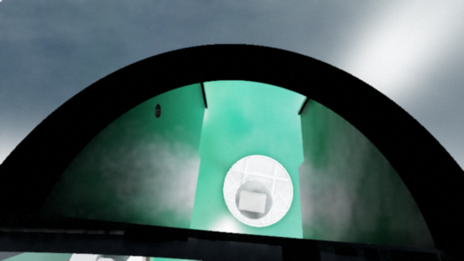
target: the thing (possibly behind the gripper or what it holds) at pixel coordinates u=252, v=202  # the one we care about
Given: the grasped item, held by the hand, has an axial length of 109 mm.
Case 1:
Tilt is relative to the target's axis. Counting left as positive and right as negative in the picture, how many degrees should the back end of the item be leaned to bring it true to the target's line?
6°
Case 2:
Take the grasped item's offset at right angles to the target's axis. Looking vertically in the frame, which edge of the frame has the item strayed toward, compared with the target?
The top edge
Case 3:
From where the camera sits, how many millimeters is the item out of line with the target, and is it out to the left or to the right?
2.1 mm, to the left
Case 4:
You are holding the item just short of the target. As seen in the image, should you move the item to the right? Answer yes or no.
Yes
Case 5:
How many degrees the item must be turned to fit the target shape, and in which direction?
6° clockwise
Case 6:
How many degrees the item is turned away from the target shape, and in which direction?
6° counterclockwise
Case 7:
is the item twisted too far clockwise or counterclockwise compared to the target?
counterclockwise
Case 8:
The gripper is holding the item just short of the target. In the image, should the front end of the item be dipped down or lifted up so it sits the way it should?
up
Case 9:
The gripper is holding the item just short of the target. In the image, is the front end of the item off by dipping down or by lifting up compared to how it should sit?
down
